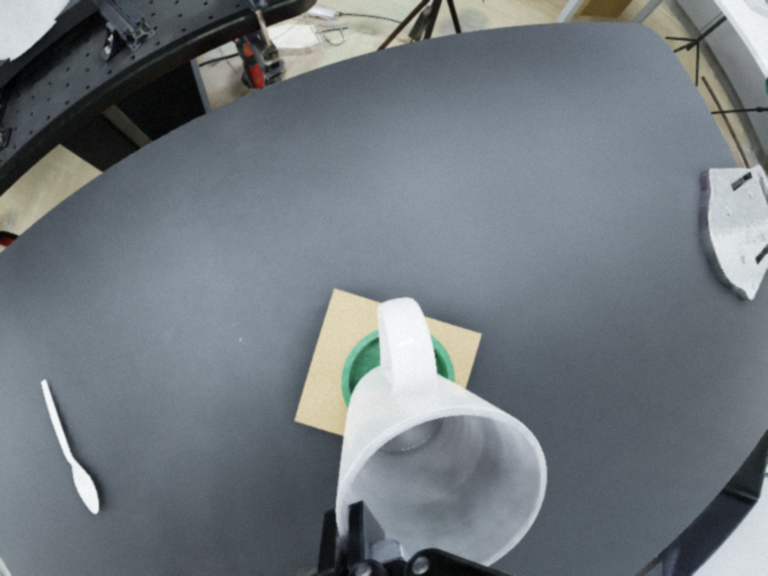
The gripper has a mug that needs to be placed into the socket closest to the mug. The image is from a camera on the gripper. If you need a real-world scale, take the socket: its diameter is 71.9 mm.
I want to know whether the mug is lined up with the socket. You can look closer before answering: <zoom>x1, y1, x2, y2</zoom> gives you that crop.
<zoom>240, 266, 550, 576</zoom>
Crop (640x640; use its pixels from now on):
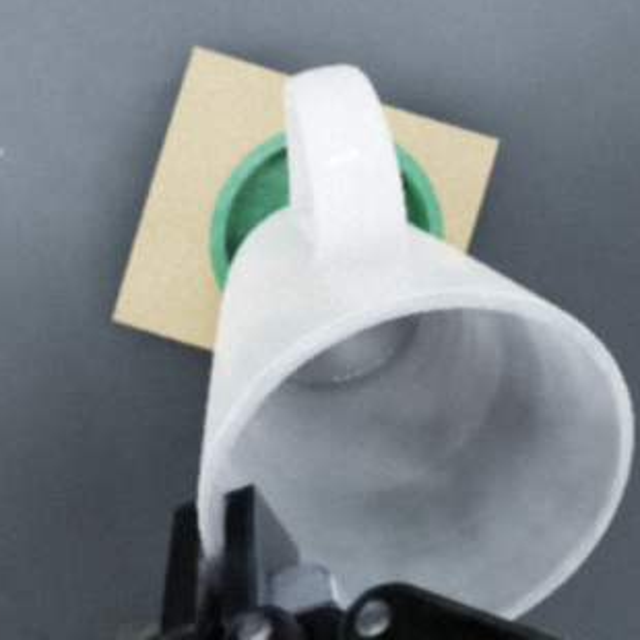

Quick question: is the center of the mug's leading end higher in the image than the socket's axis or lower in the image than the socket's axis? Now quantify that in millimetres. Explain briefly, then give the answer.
Leading end at [327, 294], socket at [328, 240]
Gap along the axis ≈ 5.6 mm
Pushed straight in, it lands at [325, 290]
Its miss has a component of 50.1 px down in the image
Scale that way ≈ 2.8 px/mm
Offset = 50.1 / 2.8 = 17.9 mm
Answer: lower, 17.9 mm

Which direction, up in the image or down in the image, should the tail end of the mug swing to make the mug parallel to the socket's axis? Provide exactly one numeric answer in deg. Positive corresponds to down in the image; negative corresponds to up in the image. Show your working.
Leading end at [327, 294]
50 mm back along its center line: [354, 350]
If it were straight, that would be at [349, 335]
The difference has a component of 14.7 px down in the image
At about 3.38 px/mm, that's 14.7 / 3.38 = 4.3 mm
Its tail end leans asin(4.3 / 50) = 5° that way, so its leading end points up in the image
Answer: -5

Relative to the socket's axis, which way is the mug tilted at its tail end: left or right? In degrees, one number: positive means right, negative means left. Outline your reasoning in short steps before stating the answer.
Leading end at [327, 294]
50 mm back along its center line: [354, 350]
If it were straight, that would be at [349, 335]
The difference has a component of 5.2 px right
At about 3.6 px/mm, that's 5.2 / 3.6 = 1.4 mm
Its tail end leans asin(1.4 / 50) = 2° that way, so its leading end points left
Answer: 2
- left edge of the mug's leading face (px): [224, 296]
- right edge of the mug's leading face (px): [425, 289]
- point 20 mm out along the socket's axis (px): [336, 250]
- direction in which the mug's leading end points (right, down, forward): [-0.11, 0.01, 0.99]
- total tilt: 5°
